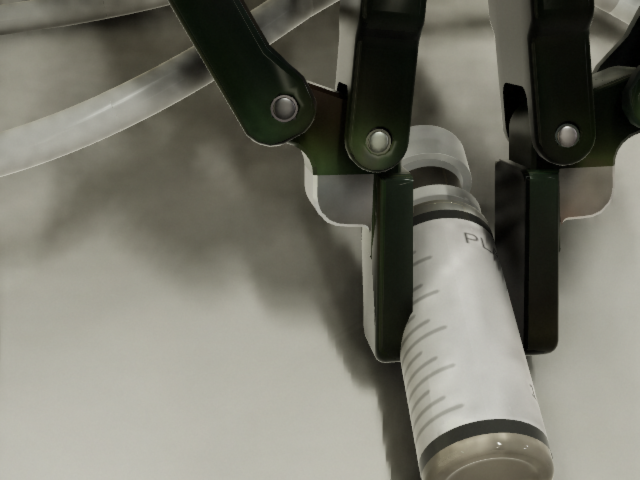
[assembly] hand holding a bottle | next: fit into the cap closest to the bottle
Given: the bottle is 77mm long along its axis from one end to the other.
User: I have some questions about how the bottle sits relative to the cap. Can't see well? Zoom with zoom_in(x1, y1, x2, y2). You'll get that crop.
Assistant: zoom_in(200, 90, 560, 450)
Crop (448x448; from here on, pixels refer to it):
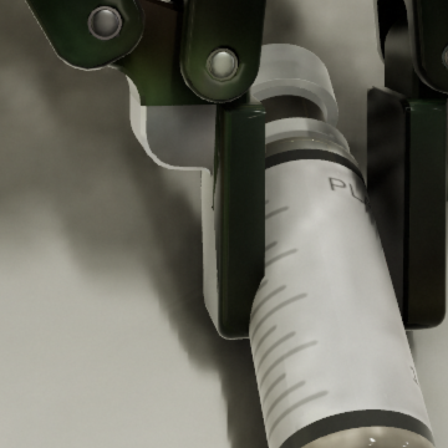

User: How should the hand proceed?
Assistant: It's lined up and straight, so guide it straight in.

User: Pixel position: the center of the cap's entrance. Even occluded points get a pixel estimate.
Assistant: (278, 122)

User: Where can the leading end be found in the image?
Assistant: (280, 126)

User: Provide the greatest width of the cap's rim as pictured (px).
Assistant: 99 px

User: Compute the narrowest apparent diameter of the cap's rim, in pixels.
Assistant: 69 px

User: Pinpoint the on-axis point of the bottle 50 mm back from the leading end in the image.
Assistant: (329, 346)

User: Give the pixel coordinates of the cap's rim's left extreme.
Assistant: (230, 132)

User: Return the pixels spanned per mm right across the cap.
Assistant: 5.5

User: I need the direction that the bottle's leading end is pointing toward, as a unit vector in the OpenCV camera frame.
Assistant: [-0.09, -0.72, 0.69]

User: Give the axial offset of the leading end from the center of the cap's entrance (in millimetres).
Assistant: 1.1 mm

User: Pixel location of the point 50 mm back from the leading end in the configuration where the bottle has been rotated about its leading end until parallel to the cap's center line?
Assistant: (327, 347)

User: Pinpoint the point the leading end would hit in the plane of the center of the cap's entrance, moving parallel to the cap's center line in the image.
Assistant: (279, 122)
